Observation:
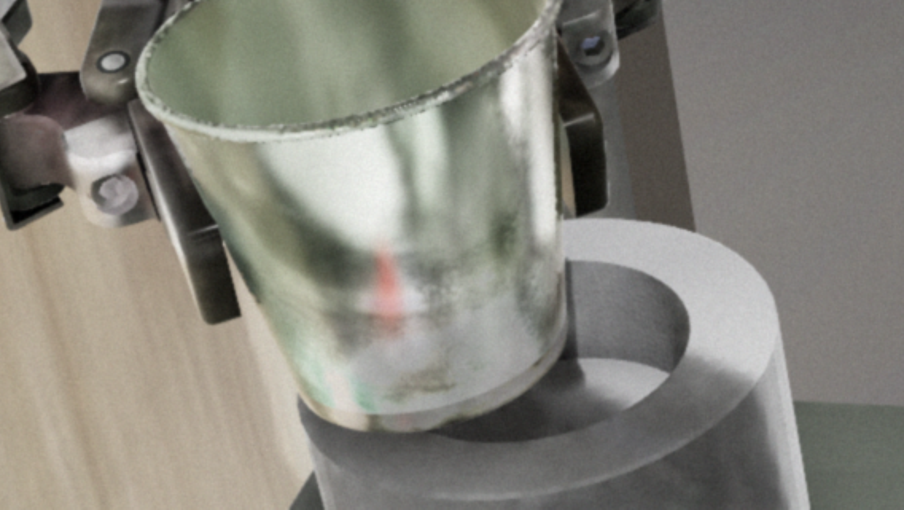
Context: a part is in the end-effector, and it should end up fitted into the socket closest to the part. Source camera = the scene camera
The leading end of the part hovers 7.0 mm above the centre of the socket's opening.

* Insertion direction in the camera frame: [0.20, 0.84, 0.50]

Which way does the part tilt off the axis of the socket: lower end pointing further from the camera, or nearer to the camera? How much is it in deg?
Nearer, 2 degrees

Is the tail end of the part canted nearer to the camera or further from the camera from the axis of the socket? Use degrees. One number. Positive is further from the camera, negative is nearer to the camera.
+2
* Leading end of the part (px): (433, 358)
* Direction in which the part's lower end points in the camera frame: [0.21, 0.86, 0.47]

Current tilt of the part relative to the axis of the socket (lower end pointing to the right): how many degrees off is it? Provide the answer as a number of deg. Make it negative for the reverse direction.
+1
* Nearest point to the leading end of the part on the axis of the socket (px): (526, 314)
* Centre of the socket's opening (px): (534, 347)
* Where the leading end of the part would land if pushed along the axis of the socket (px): (441, 392)

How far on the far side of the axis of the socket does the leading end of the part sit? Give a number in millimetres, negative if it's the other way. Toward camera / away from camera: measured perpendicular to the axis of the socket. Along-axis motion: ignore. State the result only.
-7.0

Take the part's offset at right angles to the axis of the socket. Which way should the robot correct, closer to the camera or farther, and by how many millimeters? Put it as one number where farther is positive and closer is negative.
+7.0 mm
